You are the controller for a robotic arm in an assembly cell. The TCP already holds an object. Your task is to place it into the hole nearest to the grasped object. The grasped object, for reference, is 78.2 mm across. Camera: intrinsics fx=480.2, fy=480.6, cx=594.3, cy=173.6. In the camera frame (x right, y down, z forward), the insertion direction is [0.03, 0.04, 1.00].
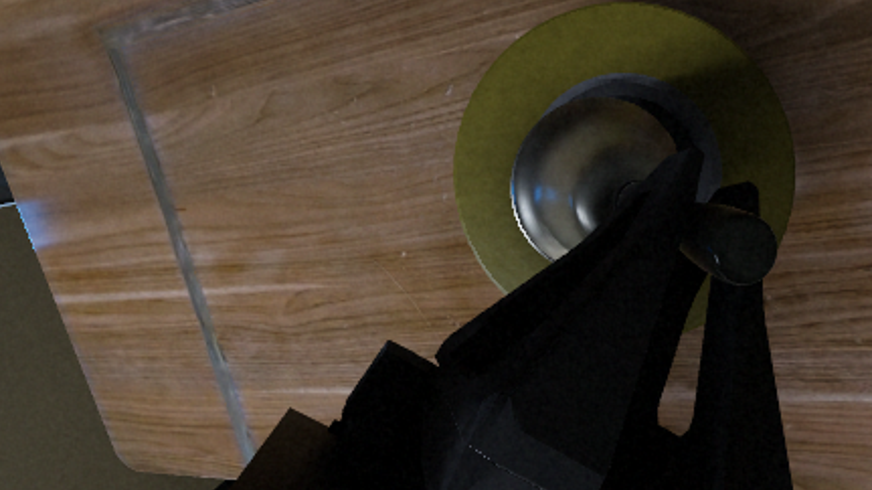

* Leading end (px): (599, 186)
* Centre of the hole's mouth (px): (622, 170)
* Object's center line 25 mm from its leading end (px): (613, 192)
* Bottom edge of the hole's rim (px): (623, 259)
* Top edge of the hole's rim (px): (622, 82)
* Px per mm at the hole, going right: 2.2
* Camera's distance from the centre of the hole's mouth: 22.3 cm
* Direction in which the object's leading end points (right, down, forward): [-0.20, -0.07, 0.98]

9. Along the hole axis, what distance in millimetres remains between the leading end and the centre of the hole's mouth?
Hard to tell when looking along the axis: roughly 5 to 28 mm. A look from the side would settle it.
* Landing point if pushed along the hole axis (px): (600, 186)

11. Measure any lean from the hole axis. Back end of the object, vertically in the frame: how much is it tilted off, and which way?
6°, down

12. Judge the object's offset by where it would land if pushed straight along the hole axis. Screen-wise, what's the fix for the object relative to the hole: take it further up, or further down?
Take it further up on the screen.

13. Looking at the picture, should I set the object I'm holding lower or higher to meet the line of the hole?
higher
